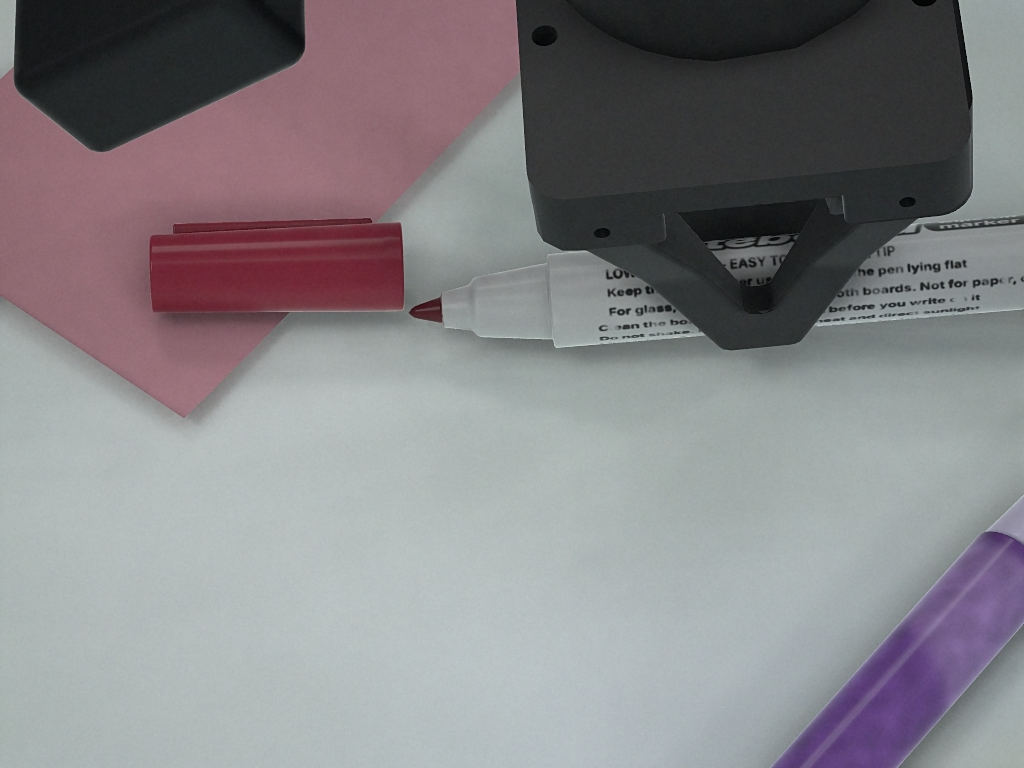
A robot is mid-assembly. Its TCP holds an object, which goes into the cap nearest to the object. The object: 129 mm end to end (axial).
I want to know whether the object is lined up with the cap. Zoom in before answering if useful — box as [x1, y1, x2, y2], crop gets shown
[280, 150, 600, 470]
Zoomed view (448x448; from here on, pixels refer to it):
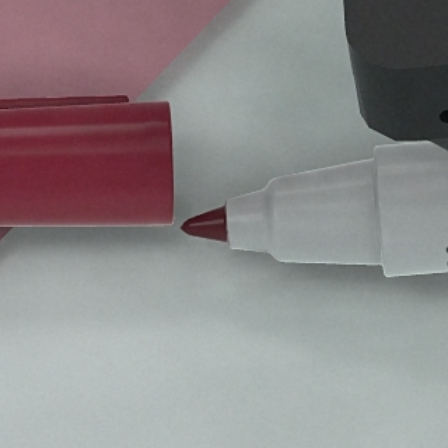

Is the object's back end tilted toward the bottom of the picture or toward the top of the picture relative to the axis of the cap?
Up

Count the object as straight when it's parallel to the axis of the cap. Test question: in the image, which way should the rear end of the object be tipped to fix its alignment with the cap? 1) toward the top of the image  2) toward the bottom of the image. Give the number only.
2

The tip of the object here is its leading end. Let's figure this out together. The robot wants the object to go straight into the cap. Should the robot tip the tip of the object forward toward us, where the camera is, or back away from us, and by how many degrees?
Forward toward us, 5 degrees.

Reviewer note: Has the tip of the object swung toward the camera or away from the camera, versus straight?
The tip has swung 5° away from the camera.

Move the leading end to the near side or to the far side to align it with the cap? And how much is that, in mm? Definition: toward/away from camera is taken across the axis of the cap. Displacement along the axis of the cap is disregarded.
Unclear from this view: somewhere between 23.0 mm to the near side and 7.0 mm to the far side. I'd look again from closer, or from another side.

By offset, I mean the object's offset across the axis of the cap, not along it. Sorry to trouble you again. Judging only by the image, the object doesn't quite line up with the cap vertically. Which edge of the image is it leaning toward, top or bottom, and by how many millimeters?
Bottom, 8.2 mm

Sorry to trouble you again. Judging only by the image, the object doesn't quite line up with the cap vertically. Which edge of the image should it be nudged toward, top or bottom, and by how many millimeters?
Top, 8.2 mm

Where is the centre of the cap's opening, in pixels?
(171, 163)

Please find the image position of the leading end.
(179, 228)

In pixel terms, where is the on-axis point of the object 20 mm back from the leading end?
(338, 214)

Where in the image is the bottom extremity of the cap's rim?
(173, 218)

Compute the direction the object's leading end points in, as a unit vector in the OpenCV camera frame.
[-1.00, 0.08, 0.04]

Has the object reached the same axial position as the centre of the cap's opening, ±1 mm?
Yes

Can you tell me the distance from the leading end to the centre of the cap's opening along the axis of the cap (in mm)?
0.6

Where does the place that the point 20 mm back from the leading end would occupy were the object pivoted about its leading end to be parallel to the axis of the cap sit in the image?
(339, 223)

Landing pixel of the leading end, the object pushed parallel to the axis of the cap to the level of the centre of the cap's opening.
(174, 228)
